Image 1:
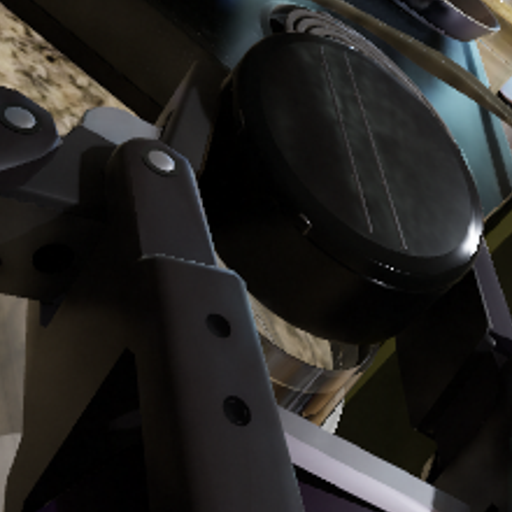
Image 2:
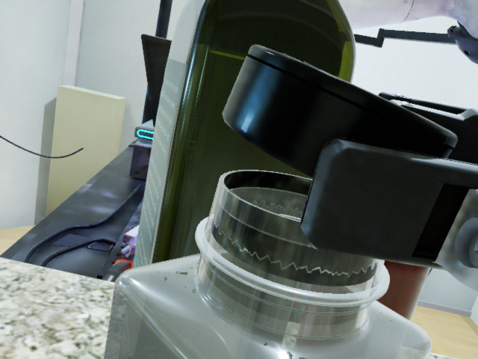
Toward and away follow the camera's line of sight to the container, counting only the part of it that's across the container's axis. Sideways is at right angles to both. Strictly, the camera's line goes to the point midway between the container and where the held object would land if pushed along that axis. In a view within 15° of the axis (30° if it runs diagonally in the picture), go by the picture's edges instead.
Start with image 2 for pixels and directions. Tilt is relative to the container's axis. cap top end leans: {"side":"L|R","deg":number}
{"side":"R","deg":12}
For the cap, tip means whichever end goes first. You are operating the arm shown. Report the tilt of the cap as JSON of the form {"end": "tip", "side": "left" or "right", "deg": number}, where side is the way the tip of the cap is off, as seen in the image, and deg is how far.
{"end": "tip", "side": "left", "deg": 12}
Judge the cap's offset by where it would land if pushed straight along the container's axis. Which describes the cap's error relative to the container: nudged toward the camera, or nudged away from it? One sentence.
It's nudged toward the camera.
